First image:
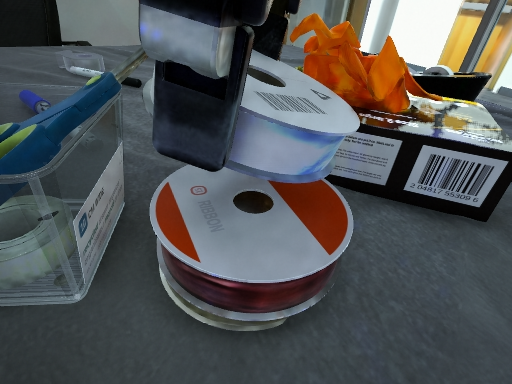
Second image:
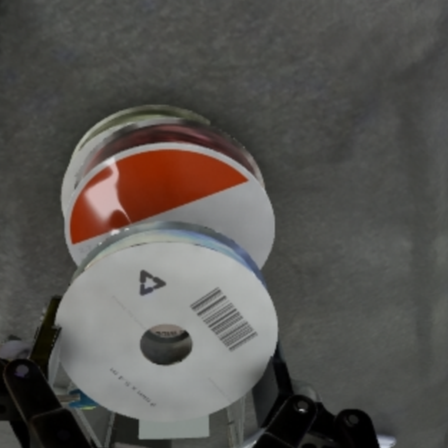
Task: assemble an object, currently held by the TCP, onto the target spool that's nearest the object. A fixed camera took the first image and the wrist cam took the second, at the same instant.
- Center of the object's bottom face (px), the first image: [246, 120]
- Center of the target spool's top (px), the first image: [253, 200]
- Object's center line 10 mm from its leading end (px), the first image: [254, 98]
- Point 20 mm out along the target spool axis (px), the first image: [256, 165]
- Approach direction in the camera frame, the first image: [-0.08, 0.82, 0.57]
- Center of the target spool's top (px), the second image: [169, 240]
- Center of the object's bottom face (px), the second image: [167, 316]
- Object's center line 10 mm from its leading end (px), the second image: [167, 330]
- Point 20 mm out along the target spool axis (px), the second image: [168, 269]
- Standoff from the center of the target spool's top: 40.8 mm
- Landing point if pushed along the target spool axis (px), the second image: [168, 250]
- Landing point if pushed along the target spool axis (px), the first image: [240, 198]
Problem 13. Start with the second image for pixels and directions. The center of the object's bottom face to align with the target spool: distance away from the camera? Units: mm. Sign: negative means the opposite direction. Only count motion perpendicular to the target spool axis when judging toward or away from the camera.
-6.3
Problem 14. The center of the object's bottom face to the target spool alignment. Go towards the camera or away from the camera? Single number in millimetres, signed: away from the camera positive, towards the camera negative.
-6.3
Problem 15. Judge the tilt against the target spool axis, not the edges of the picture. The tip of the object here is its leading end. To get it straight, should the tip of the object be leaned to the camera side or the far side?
Lean it 16.3° to the camera side.
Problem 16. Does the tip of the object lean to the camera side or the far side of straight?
It leans to the far side, by 16.3°.
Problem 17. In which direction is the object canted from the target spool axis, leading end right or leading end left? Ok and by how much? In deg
1.2° left
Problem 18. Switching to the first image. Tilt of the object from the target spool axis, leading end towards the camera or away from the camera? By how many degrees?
1.3° away
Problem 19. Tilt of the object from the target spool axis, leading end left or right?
Left
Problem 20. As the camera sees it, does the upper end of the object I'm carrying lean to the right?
Yes
